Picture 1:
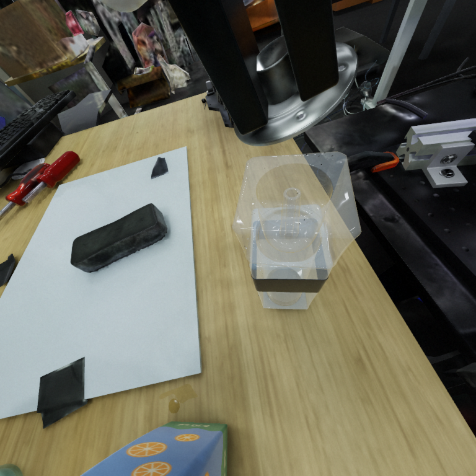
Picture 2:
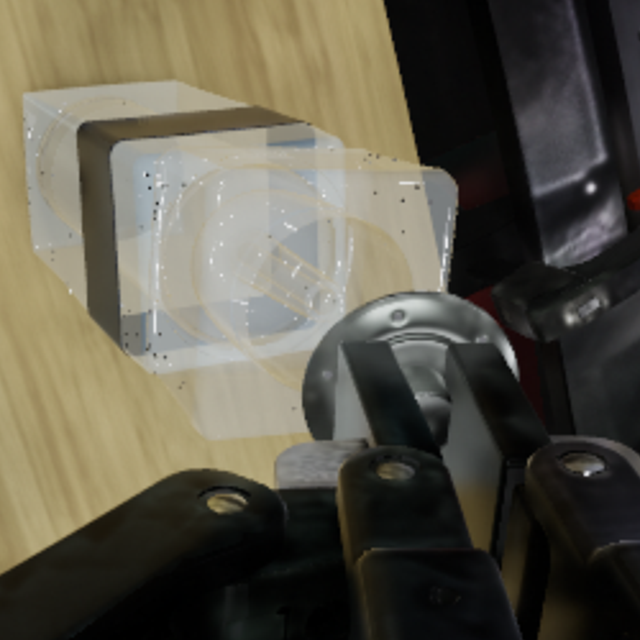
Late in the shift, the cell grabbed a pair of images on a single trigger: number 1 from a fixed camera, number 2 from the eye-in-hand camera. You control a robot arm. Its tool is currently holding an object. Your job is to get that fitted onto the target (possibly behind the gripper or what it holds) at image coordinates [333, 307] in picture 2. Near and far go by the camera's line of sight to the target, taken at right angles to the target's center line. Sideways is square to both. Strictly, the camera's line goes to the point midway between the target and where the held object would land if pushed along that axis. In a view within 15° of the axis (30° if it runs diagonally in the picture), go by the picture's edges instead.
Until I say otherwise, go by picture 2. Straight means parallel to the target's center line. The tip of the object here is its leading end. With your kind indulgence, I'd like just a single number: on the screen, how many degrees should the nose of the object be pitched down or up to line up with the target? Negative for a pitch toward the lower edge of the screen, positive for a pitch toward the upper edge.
-18°
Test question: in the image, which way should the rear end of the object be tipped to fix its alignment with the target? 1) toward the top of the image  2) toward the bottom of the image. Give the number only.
1
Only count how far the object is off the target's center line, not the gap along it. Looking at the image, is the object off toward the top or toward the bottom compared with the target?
It's off toward the bottom of the image.
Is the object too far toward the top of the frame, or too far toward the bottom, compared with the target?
Too far toward the bottom
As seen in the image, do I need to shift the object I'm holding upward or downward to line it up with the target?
upward
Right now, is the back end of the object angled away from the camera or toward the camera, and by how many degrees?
Toward the camera, 11 degrees
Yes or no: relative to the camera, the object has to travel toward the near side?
No
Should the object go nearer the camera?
No
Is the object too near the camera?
Yes
